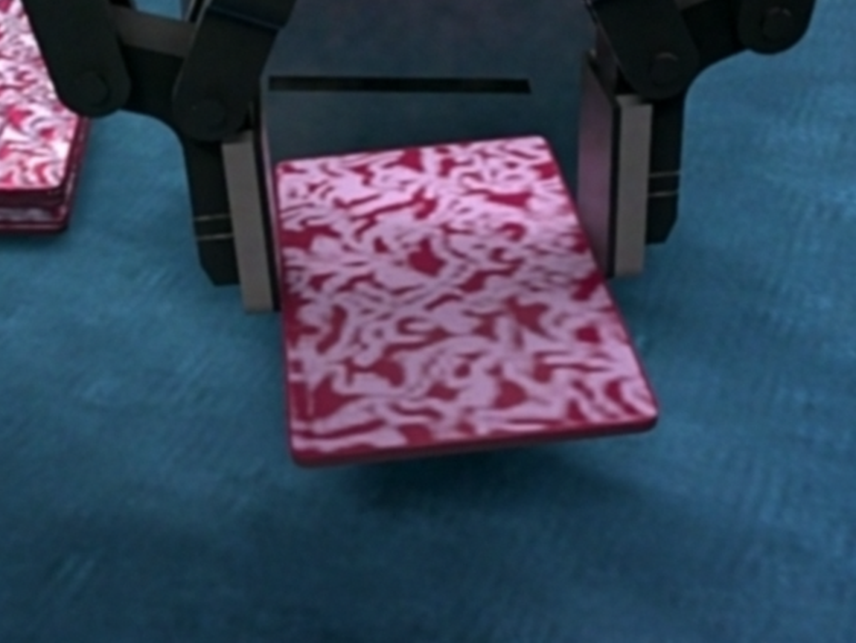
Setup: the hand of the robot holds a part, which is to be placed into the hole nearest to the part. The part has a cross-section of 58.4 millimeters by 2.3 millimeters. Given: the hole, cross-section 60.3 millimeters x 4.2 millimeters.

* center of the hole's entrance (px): (401, 84)
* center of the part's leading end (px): (410, 152)
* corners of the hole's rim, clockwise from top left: (268, 75), (533, 78), (531, 93), (268, 90)
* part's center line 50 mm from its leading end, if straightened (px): (427, 322)
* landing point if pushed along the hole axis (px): (404, 95)
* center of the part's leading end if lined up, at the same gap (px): (406, 142)

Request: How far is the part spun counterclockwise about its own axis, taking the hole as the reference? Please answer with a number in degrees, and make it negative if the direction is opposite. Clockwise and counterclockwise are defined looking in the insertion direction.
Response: +5

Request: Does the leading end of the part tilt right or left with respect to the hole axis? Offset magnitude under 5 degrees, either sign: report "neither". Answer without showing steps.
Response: neither

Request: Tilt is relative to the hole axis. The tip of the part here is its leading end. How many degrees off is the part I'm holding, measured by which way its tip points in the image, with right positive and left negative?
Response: -4°

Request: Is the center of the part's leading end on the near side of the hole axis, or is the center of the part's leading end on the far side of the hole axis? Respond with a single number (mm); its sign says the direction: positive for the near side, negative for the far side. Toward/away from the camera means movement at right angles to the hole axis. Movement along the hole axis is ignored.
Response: -2.9

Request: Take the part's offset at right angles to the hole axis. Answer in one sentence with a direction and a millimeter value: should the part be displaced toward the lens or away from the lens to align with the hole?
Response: It should be displaced 2.9 mm toward the lens.

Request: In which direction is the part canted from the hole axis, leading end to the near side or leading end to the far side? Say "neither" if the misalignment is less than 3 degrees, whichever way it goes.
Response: far side

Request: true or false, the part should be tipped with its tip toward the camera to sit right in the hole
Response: true
